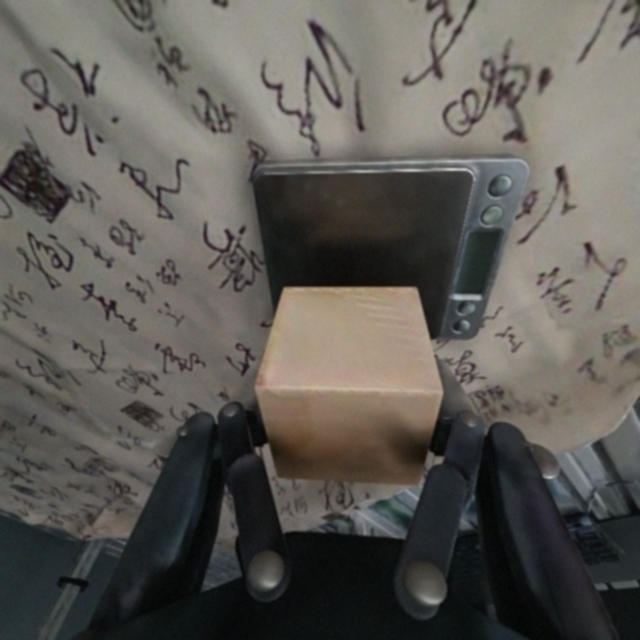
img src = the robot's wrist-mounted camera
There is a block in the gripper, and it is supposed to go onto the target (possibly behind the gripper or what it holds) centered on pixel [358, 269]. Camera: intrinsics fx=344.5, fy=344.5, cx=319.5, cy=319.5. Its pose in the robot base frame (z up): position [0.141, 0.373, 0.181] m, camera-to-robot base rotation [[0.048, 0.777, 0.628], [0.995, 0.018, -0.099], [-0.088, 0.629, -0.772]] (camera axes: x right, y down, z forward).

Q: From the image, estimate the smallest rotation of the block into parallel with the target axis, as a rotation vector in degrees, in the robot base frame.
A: [0, 1, 0]
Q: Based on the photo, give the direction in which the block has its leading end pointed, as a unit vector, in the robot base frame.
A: [0.01, -0.01, -1.00]
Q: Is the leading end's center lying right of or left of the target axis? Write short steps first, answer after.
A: Leading end at [349, 336], target at [358, 269]
Gap along the axis ≈ 31.7 mm
Pushed straight on, it lands at [350, 299]
Its miss has a component of 7.9 px left
Scale that way ≈ 1.82 px/mm
Offset = 7.9 / 1.82 = 4.3 mm
So: Left
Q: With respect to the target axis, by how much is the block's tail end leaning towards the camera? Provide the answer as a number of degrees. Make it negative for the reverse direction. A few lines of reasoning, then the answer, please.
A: If it were straight, the block would be seen about 42° from end-on
It's seen about 41° from end-on
Its tail end leans 42 - 41 = 1° closer to the camera, so its leading end points farther from the camera
So: 1
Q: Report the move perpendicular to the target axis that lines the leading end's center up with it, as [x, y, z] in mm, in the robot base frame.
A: [-19.5, 4.4, 0.0]
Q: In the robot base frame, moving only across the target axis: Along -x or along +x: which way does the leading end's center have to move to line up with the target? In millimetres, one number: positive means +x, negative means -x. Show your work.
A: Move right ≈ 4.4 mm, along [0.00, 1.00, 0.00]
Move farther from the camera ≈ -19.5 mm, along [1.00, 0.00, 0.00]
x: 4.4 × 0.0 + -19.5 × 1.0 = -19.5 mm
So: -19.5
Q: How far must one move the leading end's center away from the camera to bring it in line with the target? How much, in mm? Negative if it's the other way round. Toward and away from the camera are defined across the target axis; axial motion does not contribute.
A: -19.5
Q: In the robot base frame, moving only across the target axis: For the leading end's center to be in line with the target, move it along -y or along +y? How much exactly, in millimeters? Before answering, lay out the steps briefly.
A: Move right ≈ 4.4 mm, along [0.00, 1.00, 0.00]
Move farther from the camera ≈ -19.5 mm, along [1.00, 0.00, 0.00]
y: 4.4 × 1.0 + -19.5 × 0.0 = 4.4 mm
So: 4.4 mm +y
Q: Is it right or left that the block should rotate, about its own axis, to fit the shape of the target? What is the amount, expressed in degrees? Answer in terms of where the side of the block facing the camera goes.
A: 0 degrees
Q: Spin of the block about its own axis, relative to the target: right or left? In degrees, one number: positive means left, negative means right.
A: 0
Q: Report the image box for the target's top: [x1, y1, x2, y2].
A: [250, 167, 479, 341]
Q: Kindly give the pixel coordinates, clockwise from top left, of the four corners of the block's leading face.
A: [283, 286], [417, 286], [404, 377], [295, 375]
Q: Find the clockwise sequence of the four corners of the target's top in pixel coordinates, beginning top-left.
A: [250, 172], [479, 167], [439, 341], [278, 337]
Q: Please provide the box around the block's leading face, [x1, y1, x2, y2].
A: [283, 286, 417, 377]
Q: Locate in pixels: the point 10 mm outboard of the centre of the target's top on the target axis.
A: [358, 279]
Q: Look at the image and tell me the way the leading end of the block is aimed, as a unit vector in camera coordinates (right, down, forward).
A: [0.08, -0.62, 0.78]
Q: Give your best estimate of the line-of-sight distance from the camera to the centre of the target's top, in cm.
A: 18.7 cm
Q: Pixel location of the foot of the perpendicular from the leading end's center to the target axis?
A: [358, 304]
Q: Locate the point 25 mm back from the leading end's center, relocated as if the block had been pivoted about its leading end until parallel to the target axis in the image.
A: [347, 373]
